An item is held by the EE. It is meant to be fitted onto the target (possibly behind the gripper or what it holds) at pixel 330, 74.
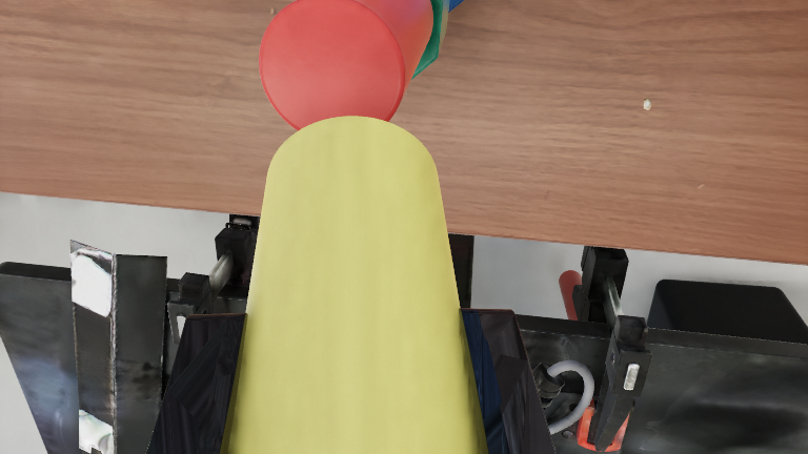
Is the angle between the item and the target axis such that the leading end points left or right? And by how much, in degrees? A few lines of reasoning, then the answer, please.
Leading end at (353, 185)
30 mm back along its center line: (356, 325)
If it were straight, that would be at (304, 283)
The difference has a component of 44.9 px right
At about 7.2 px/mm, that's 44.9 / 7.2 = 6.2 mm
Its back end leans asin(6.2 / 30) = 12° that way, so its leading end points left
So: 12° left
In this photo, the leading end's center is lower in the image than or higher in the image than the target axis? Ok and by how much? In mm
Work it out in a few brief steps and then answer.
Leading end at (353, 185), target at (330, 74)
Gap along the axis ≈ 22.0 mm
Pushed straight on, it lands at (376, 140)
Its miss has a component of 64.2 px toward the bottom of the picture
Scale that way ≈ 4.76 px/mm
Offset = 64.2 / 4.76 = 13.5 mm
So: 13.5 mm lower
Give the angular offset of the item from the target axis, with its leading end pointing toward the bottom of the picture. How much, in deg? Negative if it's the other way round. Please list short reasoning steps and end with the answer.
Leading end at (353, 185)
30 mm back along its center line: (356, 325)
If it were straight, that would be at (304, 283)
The difference has a component of 45.9 px toward the bottom of the picture
At about 5.93 px/mm, that's 45.9 / 5.93 = 7.7 mm
Its back end leans asin(7.7 / 30) = 15° that way, so its leading end points toward the top of the picture
So: -15
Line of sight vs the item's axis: 40°
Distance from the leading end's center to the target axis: 16.2 mm
